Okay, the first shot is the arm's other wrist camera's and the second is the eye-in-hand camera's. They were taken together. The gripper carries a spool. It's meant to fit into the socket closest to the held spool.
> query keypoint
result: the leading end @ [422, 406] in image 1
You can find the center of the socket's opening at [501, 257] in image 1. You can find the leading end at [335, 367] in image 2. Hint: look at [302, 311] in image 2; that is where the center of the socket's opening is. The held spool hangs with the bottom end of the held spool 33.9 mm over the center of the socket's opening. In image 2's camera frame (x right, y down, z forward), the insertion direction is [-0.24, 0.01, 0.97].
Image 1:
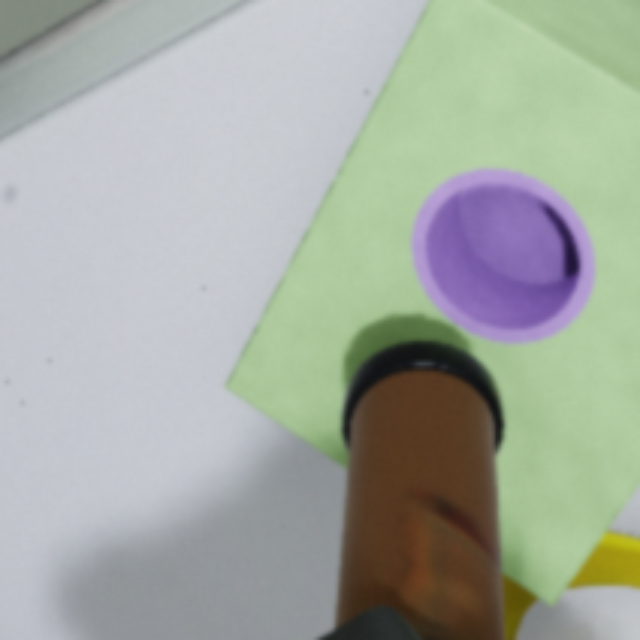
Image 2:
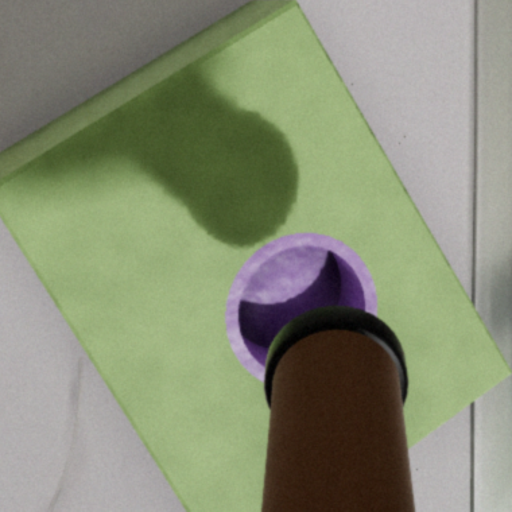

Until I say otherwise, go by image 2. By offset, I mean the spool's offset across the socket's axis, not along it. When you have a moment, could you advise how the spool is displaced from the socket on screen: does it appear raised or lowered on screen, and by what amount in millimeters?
Raised, 2 mm
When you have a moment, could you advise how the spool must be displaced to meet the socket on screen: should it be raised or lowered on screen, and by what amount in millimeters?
Lowered, 2 mm
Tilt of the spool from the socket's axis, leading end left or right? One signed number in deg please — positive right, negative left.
+13
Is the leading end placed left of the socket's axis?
Yes
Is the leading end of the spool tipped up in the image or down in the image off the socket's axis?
Up
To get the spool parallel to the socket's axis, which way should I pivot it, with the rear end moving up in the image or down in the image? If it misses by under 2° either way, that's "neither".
Up
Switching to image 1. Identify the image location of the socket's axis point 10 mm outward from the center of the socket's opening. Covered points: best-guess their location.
[480, 288]
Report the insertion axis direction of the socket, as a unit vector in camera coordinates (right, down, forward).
[0.36, -0.30, 0.88]
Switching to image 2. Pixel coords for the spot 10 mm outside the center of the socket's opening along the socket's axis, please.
[317, 328]
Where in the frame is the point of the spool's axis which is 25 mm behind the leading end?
[340, 493]
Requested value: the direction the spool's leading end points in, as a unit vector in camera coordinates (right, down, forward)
[0.00, -0.23, 0.97]
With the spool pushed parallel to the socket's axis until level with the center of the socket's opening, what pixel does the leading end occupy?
[281, 300]
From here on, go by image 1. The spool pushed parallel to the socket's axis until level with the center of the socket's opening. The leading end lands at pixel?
[502, 285]
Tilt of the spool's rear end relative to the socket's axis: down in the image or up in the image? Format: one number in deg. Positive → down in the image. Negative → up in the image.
+4
